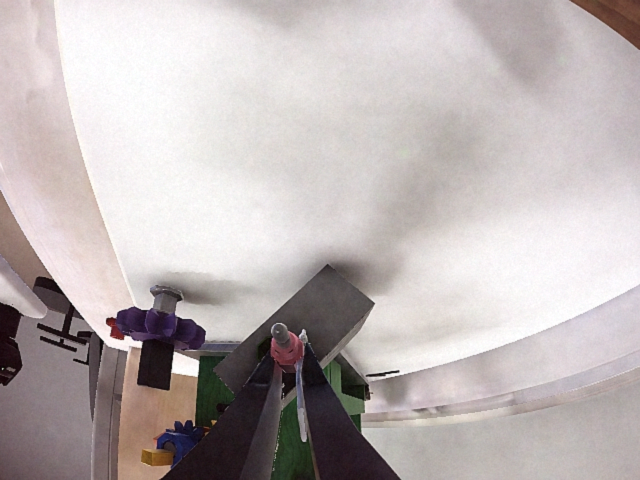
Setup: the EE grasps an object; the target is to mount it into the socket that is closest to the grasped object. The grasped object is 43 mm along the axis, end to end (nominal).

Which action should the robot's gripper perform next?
Shift the object 7.0 mm left and 3.0 mm up in the image. Then slide it straight in.
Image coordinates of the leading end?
[291, 359]
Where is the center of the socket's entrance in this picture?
[273, 352]
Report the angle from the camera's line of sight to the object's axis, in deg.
11 deg
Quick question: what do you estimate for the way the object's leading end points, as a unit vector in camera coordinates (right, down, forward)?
[-0.01, 0.53, 0.85]
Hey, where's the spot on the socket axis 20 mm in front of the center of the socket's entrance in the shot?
[266, 340]
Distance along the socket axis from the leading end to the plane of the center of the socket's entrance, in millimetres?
Unclear when looking along the axis: probably 1 to 14 mm. A look from the side would settle it.
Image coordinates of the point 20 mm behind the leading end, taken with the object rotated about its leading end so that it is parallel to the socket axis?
[287, 348]
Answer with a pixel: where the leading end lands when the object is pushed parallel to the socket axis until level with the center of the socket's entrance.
[291, 361]
